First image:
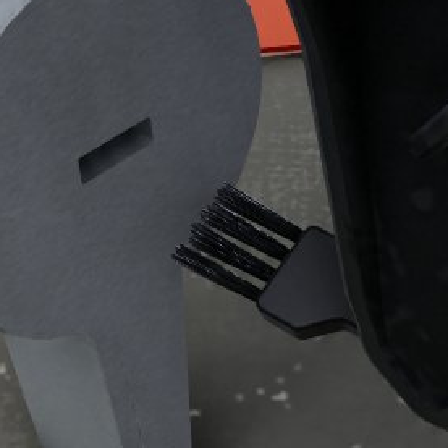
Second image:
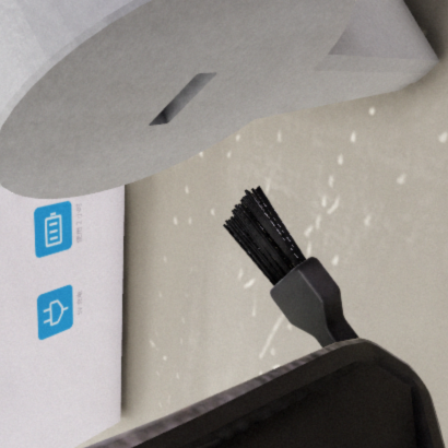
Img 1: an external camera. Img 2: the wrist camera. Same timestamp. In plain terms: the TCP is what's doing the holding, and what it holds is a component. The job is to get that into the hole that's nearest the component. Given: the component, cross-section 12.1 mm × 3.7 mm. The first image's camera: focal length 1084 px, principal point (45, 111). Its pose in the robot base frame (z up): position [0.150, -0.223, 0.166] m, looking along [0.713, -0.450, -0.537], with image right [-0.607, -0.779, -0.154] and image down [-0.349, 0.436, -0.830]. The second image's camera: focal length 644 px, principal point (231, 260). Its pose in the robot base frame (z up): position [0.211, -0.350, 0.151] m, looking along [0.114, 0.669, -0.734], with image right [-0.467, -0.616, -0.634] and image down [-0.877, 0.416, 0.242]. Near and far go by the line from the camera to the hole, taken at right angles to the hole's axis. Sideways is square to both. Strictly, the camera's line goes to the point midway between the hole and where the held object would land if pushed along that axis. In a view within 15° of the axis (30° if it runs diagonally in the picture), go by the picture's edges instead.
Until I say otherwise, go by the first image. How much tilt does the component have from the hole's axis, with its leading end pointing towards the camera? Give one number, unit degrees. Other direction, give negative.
8

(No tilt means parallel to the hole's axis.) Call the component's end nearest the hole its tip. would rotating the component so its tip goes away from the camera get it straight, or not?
yes

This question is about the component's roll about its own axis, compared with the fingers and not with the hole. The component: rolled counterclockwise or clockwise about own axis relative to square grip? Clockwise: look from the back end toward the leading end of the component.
counterclockwise

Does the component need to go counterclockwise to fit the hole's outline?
No

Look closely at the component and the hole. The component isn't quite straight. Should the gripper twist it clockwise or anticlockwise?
clockwise

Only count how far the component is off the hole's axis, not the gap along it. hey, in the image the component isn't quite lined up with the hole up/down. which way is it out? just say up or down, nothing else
down
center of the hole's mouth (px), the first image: (116, 150)
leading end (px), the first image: (196, 220)
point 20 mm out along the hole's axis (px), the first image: (225, 212)
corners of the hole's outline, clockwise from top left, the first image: (77, 159), (150, 115), (153, 141), (82, 185)
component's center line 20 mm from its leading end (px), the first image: (337, 298)
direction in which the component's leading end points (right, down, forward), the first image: [-0.70, -0.37, 0.61]
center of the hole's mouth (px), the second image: (181, 99)
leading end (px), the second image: (237, 202)
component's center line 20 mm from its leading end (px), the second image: (319, 314)
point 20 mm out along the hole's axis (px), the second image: (246, 220)
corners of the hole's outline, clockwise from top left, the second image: (197, 73), (218, 72), (168, 123), (147, 126)
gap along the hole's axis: 1.66 cm
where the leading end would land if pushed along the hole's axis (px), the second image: (184, 106)
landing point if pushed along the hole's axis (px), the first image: (108, 168)
